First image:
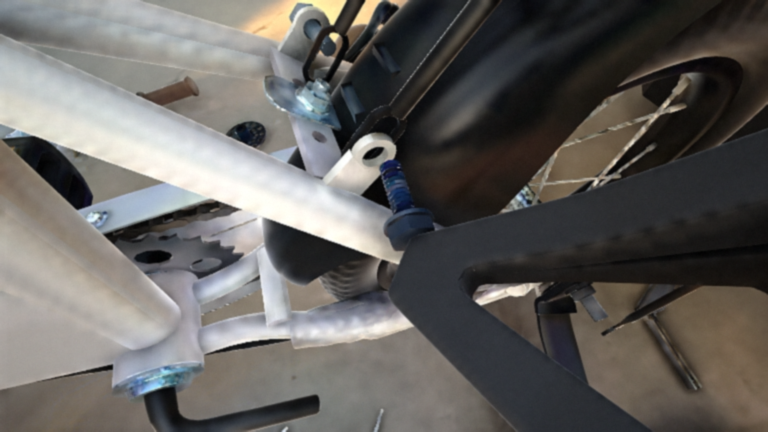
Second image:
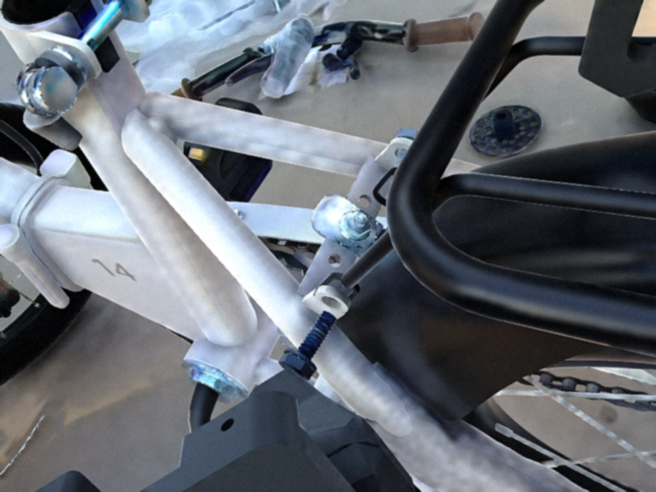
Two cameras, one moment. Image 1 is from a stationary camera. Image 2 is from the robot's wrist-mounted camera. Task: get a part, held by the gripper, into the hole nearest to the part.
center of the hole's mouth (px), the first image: (375, 157)
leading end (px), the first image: (390, 167)
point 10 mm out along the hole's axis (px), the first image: (389, 184)
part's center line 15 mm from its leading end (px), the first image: (405, 215)
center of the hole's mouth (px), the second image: (331, 302)
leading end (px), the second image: (329, 316)
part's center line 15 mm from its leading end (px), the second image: (304, 353)
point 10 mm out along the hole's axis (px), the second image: (318, 328)
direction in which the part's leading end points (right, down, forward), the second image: [0.53, -0.75, 0.40]
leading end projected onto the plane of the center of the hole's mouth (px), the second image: (336, 302)
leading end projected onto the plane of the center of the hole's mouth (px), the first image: (382, 153)
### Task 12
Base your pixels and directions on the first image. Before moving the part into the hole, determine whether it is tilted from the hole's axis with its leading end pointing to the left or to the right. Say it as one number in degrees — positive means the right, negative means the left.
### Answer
8
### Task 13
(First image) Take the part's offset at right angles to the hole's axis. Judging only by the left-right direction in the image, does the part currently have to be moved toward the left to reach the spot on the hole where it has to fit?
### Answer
Yes
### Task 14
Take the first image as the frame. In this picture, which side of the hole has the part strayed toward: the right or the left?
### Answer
It has strayed toward the right.
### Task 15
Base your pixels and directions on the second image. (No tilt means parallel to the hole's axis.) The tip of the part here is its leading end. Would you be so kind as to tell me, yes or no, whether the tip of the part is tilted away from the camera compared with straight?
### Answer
No
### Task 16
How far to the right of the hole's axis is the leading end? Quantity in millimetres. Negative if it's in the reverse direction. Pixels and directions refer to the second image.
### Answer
1
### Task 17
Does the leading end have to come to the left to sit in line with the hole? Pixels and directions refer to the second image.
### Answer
yes
